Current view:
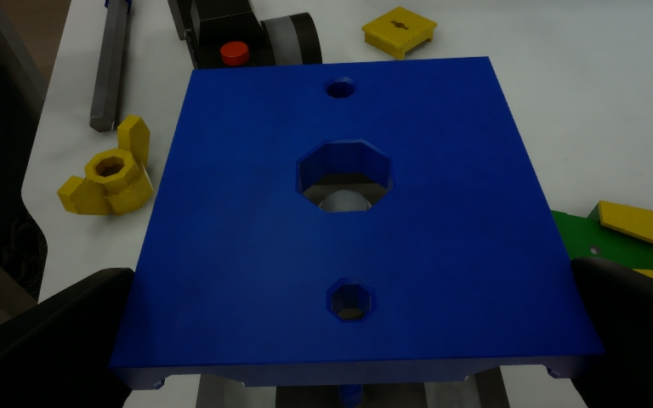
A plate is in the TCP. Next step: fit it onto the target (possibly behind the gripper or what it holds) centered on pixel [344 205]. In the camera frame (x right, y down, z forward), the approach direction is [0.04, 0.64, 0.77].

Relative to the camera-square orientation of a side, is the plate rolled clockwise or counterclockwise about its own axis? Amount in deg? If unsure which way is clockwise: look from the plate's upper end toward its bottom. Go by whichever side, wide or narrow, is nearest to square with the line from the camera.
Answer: Counterclockwise, 1°

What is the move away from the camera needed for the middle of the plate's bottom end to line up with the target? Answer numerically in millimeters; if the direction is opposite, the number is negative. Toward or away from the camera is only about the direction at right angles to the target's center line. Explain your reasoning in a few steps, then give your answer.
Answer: Bottom at (345, 206), target at (344, 205)
Gap along the axis ≈ 2.2 mm
Pushed straight on, it lands at (345, 211)
Its miss has a component of 5.8 px closer to the camera
Scale that way ≈ 2.96 px/mm
Offset = 5.8 / 2.96 = 2.0 mm
Final answer: 2.0

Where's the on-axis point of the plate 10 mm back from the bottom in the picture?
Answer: (344, 179)

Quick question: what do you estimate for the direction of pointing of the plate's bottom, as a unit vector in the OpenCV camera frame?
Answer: [0.04, 0.63, 0.77]

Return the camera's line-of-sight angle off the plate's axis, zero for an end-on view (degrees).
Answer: 39°

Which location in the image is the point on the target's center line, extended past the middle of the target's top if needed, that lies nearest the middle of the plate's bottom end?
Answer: (344, 200)
